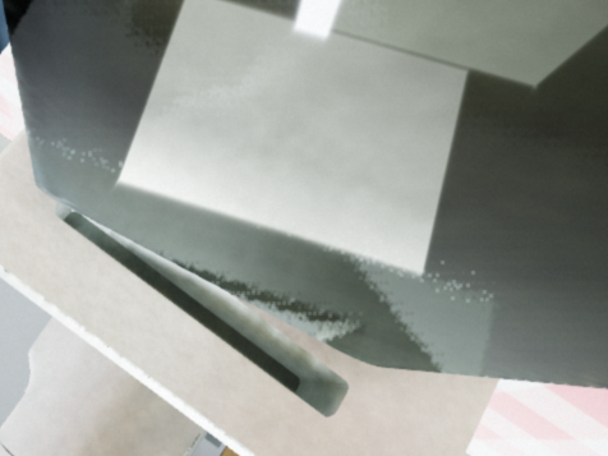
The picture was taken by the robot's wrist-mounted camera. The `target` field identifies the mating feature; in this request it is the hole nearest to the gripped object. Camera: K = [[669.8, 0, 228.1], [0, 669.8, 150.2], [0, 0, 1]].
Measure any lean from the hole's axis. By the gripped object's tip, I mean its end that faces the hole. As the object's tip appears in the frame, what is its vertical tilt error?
Tip tilted up
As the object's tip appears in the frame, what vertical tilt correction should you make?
Tip tilted down
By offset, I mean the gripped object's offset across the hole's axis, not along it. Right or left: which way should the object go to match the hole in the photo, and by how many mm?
Right, 1.4 mm
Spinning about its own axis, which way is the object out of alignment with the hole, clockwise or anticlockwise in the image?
It's out anticlockwise.
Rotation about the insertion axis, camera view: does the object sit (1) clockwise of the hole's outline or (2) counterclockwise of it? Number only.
2
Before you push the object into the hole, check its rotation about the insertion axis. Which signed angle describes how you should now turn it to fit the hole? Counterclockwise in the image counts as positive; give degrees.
-9°
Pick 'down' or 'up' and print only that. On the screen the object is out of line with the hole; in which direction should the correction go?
down
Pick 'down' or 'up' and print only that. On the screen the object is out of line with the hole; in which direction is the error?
up
